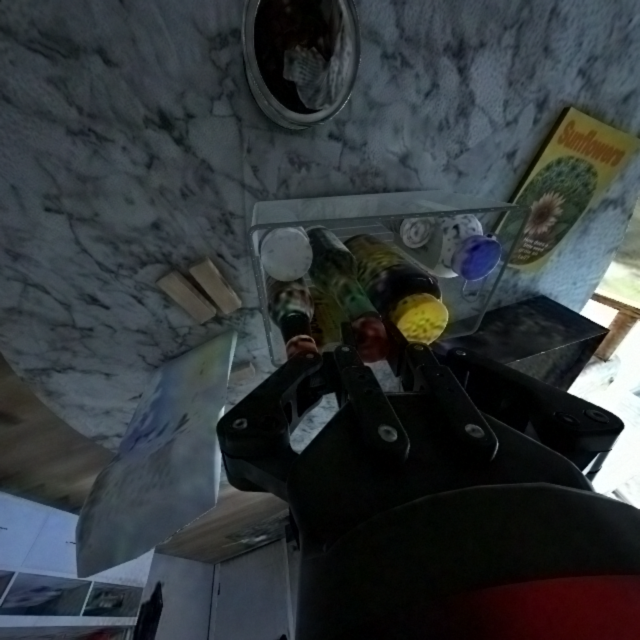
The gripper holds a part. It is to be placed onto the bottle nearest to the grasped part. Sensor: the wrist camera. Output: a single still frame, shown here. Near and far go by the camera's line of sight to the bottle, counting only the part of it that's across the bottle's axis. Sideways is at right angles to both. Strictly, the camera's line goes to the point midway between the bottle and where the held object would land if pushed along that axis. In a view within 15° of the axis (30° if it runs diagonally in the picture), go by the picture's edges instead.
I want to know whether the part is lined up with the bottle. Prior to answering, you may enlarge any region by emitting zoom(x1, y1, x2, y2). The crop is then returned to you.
zoom(310, 270, 410, 370)
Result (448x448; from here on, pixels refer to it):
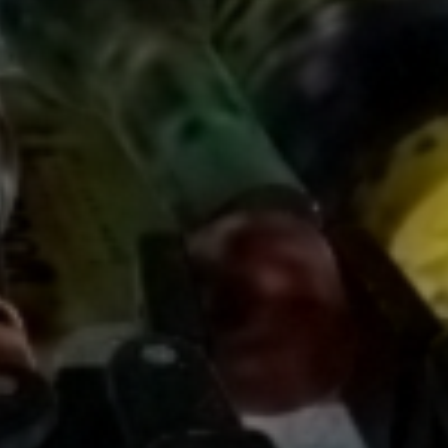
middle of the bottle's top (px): (259, 239)
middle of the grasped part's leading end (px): (250, 274)
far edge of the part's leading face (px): (282, 324)
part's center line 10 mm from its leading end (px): (261, 319)
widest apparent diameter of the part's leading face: 164 px
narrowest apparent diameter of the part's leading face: 121 px
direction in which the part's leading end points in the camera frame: [-0.01, -0.62, 0.78]
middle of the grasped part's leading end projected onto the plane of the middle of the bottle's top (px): (230, 240)
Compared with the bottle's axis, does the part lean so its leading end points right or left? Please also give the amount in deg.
11.9° right
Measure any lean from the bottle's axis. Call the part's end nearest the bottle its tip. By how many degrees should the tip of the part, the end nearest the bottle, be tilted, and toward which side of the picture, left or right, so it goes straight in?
11.9° to the left
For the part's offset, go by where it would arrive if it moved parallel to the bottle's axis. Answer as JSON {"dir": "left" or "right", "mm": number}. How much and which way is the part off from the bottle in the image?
{"dir": "left", "mm": 3.9}
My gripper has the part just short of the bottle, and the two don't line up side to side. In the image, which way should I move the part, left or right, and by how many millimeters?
Right, 3.9 mm
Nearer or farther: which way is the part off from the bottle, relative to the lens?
Nearer
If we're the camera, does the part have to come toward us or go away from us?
away from us
